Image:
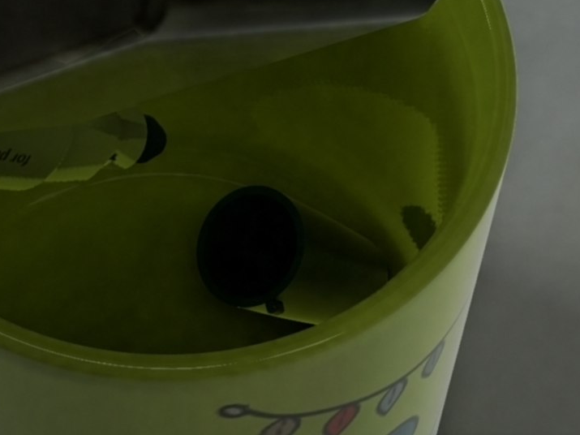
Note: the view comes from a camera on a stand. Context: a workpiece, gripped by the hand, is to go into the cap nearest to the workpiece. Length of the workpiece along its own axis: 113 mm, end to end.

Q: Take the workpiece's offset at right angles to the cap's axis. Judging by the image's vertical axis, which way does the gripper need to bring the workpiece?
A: Down
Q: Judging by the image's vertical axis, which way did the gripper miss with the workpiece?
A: Up
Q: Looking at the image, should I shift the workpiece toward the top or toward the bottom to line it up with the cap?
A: Shift it toward the bottom of the image.
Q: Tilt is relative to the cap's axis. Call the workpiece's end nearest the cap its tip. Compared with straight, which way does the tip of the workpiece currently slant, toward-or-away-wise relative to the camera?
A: Toward the camera
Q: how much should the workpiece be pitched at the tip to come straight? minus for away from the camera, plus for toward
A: -7°
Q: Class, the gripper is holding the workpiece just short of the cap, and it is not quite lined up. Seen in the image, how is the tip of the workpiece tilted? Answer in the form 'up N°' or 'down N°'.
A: up 9°
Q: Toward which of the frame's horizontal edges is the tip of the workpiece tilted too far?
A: Toward the top edge
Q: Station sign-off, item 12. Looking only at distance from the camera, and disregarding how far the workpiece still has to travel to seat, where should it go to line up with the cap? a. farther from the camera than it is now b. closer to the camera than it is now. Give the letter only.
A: a
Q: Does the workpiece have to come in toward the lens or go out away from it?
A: out
